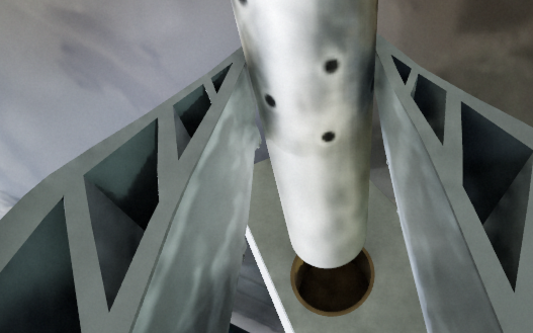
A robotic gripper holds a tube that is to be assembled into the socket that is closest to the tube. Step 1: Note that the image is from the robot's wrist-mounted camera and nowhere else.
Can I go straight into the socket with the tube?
Not yet. Tilt the tube's tail end 8.3° away from the camera, pivoting on its leading end. Then push it straight in.
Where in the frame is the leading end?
(328, 229)
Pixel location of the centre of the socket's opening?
(332, 271)
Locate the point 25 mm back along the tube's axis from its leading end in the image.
(323, 177)
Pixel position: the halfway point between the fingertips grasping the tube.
(315, 67)
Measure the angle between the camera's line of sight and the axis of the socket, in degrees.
31.4
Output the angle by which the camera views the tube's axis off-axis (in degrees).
29.2
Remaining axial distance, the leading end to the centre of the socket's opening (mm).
20.9 mm
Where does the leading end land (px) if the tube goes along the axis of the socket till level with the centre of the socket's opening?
(332, 270)
